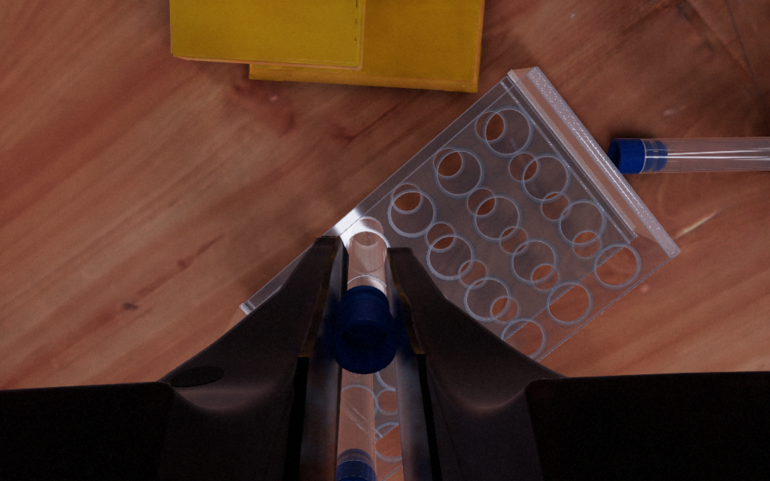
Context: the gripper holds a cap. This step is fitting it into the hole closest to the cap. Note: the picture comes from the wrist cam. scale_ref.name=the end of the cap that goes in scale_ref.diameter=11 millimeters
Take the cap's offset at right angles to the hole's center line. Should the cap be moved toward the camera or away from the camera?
away from the camera

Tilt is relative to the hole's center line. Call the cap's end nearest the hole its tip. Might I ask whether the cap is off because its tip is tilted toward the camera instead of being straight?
Yes
